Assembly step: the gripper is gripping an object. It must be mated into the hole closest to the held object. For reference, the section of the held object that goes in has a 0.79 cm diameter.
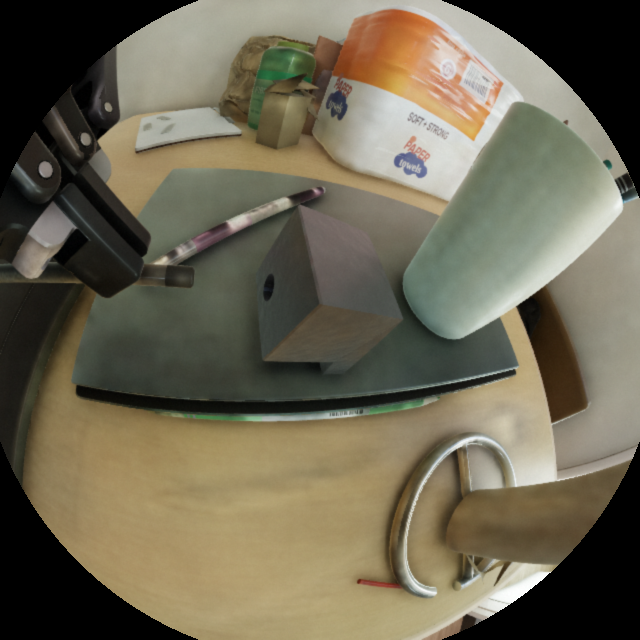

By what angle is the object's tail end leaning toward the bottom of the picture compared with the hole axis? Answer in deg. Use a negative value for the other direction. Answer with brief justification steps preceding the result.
Leading end at (194, 277)
50 mm back along its center line: (75, 272)
If it were straight, that would be at (71, 261)
The difference has a component of 11.3 px toward the bottom of the picture
At about 2.82 px/mm, that's 11.3 / 2.82 = 4.0 mm
Its tail end leans asin(4.0 / 50) = 5° that way, so its leading end points toward the top of the picture
Answer: +5
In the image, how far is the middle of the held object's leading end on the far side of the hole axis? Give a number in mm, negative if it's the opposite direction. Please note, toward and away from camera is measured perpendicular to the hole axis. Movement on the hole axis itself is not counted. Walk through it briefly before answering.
Leading end at (194, 277), hole at (268, 287)
Gap along the axis ≈ 27.5 mm
Pushed straight in, it lands at (263, 288)
Its miss has a component of 4.3 px to the far side
Scale that way ≈ 0.88 px/mm
Offset = 4.3 / 0.88 = 4.9 mm
Answer: +4.9
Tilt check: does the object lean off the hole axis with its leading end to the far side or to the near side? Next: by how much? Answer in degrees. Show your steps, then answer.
If it were straight, the object would be seen about 88° from end-on
It's seen about 93° from end-on
Its tail end leans 93 - 88 = 5° to the far side, so its leading end points to the near side
Answer: near side, 5°
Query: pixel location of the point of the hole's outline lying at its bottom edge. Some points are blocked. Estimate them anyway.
(266, 301)
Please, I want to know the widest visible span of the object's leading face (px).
22 px
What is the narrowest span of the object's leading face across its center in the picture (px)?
1 px
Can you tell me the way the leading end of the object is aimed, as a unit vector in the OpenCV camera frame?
[0.88, 0.04, 0.47]
